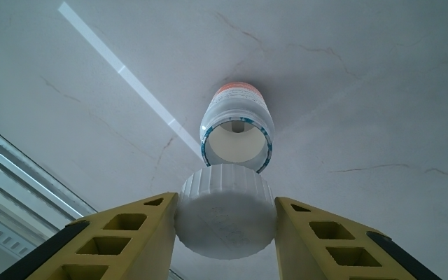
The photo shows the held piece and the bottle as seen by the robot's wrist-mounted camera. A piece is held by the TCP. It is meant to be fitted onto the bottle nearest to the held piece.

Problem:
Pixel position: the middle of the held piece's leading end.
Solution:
(226, 201)

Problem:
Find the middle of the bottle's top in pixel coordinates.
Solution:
(236, 151)

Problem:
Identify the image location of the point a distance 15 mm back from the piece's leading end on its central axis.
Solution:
(226, 229)

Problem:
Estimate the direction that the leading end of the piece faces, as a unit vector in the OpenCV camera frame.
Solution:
[0.01, -0.49, 0.87]

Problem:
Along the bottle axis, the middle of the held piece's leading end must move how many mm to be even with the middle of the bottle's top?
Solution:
18.0 mm

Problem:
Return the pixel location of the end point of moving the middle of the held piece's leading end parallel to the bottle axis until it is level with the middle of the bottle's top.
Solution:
(228, 178)

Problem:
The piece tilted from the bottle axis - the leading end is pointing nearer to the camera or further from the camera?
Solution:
nearer

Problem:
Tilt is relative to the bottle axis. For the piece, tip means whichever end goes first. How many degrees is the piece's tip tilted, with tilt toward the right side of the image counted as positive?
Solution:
-4°

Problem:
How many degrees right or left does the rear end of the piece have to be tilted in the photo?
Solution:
4° left.

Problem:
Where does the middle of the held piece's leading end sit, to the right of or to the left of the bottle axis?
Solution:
left

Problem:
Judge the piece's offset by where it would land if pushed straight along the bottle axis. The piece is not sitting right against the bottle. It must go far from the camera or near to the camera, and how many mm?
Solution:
Near to the camera, by 16.4 mm.

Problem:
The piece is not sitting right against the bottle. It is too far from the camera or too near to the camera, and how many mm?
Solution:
Too far from the camera, by 16.4 mm.

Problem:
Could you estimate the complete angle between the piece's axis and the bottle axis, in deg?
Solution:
6 degrees
